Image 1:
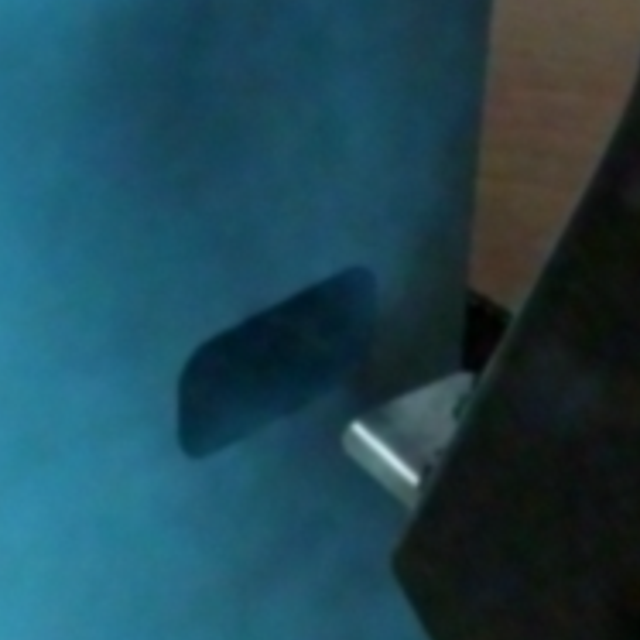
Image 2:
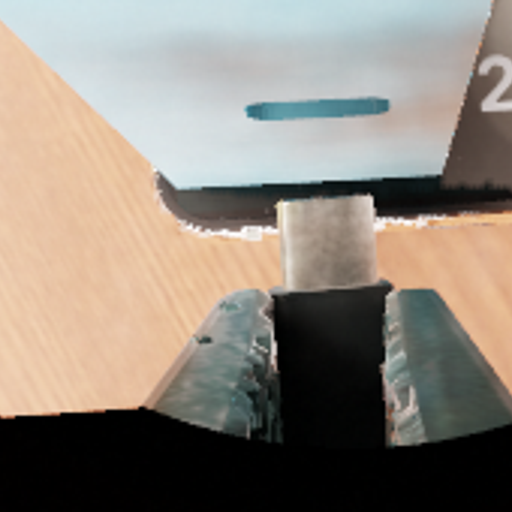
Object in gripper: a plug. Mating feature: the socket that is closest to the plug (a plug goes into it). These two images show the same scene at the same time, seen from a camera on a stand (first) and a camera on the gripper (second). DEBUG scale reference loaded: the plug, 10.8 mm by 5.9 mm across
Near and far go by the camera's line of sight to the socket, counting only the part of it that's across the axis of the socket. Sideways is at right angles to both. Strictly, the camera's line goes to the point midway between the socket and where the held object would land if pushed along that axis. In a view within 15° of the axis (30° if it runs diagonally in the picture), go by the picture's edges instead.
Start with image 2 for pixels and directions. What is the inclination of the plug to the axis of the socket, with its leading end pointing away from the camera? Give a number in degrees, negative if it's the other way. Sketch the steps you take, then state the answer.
If it were straight, the plug would be seen about 82° from end-on
It's seen about 94° from end-on
Its rear end leans 94 - 82 = 12° away from the camera, so its leading end points toward the camera
=> -12
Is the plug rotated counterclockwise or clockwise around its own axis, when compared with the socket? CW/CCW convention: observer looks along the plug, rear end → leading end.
clockwise
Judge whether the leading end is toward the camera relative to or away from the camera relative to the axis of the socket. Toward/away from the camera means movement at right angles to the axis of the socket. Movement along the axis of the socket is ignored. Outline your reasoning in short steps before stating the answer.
Image 2: leading end at (324, 197), socket at (317, 109)
Image 1: leading end at (405, 407), socket at (277, 363)
Let g be the gap along the axis, d the offset away from image 2's camera, and s the offset to the right in image 2
s ≈ 0.2 mm
In image 2 it looks 7.4 mm out along the axis: 0.98 g + 0.21 d = 7.4
In image 1 it looks -1.5 mm across the axis (down is positive): 0.67 d - 0.74 s = -1.5
Solving: g = 8.0 mm, d = -2.0 mm
=> toward
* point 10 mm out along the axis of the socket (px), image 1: (430, 462)
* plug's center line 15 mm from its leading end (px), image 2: (336, 371)
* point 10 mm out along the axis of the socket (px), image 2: (323, 224)
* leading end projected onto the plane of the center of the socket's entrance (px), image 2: (320, 104)
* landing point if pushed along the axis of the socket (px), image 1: (283, 329)
